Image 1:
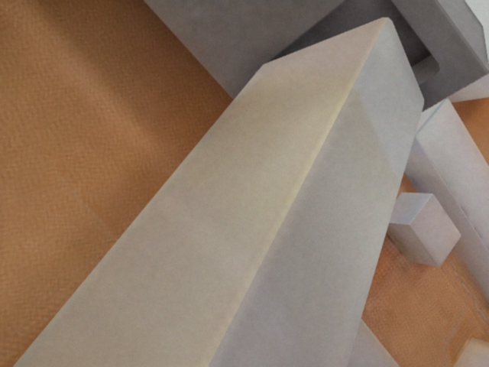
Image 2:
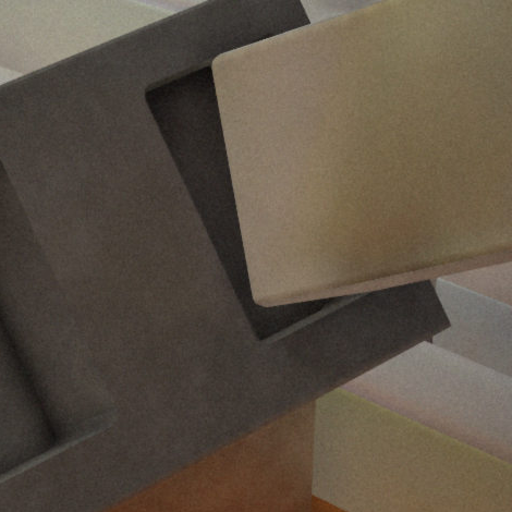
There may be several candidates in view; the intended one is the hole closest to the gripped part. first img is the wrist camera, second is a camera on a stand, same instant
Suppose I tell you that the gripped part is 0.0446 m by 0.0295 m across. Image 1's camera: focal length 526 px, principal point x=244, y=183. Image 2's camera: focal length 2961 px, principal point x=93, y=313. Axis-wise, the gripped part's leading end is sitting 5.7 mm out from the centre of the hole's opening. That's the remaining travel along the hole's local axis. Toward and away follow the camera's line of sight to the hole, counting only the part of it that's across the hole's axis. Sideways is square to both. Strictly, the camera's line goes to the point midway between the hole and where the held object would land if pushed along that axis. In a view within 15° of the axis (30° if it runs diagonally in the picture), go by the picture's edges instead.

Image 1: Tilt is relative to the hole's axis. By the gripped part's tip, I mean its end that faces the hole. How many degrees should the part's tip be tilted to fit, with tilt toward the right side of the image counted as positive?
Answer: -4.5°
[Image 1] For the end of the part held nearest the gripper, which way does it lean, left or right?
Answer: left
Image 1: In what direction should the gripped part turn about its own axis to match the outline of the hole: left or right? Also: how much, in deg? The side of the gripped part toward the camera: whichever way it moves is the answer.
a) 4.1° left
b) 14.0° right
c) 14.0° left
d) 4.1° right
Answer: c
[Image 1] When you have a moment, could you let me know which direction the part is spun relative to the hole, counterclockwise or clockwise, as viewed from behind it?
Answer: Clockwise
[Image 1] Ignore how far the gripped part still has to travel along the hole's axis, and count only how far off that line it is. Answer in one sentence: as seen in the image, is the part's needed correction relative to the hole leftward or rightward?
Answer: Its needed correction is leftward.
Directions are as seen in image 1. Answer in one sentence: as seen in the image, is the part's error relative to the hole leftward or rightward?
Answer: Its error is rightward.
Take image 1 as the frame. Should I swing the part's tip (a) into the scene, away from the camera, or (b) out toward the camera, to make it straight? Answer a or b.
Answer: a
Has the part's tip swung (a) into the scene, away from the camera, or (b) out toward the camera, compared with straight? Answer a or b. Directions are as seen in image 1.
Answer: b
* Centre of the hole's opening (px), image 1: x=341, y=72
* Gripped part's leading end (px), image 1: x=340, y=82
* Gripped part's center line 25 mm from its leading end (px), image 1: x=317, y=123
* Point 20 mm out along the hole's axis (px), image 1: x=331, y=100
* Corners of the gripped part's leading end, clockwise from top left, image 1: x=261, y=64, x=390, y=12, x=426, y=101, x=300, y=137
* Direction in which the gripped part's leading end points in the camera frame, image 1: [0.38, -0.59, 0.71]
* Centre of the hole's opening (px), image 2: x=269, y=186
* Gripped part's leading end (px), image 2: x=292, y=175
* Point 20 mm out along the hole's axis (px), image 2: x=338, y=154
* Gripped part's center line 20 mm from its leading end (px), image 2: x=365, y=155
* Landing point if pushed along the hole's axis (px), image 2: x=272, y=184
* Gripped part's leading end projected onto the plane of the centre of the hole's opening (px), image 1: x=343, y=74
